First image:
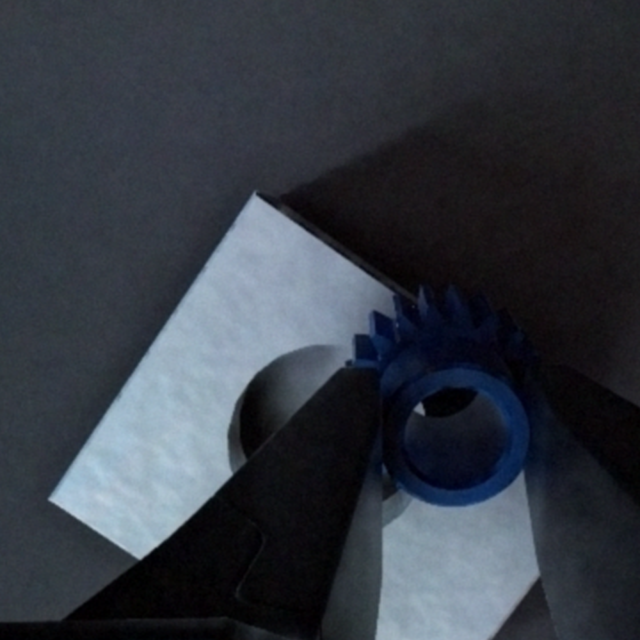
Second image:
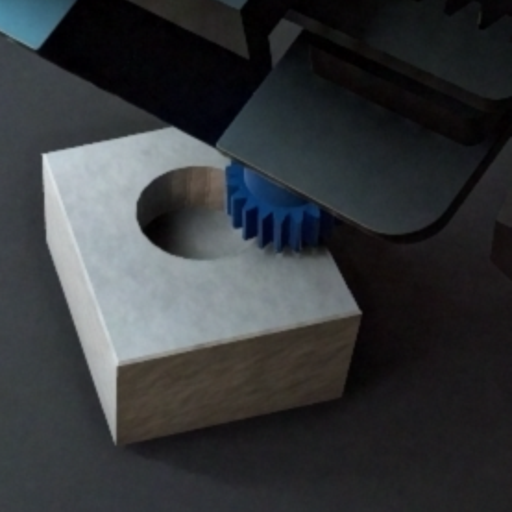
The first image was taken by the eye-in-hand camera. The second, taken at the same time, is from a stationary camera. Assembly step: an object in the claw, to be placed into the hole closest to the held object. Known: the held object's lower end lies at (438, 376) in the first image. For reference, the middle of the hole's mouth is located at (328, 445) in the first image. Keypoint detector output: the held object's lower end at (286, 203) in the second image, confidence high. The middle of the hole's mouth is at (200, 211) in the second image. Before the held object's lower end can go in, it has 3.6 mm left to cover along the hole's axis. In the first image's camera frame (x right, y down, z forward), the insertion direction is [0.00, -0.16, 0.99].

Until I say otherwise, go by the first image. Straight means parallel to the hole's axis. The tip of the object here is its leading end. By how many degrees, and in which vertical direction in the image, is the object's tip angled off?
10° up
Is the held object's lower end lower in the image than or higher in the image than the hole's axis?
higher
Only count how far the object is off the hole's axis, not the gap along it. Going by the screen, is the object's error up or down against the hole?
The error is up on the screen.
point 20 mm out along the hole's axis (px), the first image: (322, 483)
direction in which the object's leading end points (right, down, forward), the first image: [-0.01, -0.33, 0.94]
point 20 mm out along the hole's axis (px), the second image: (206, 139)
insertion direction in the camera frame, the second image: [0.11, 0.63, 0.77]
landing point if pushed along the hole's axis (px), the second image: (284, 216)
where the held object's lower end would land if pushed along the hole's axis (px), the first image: (436, 372)
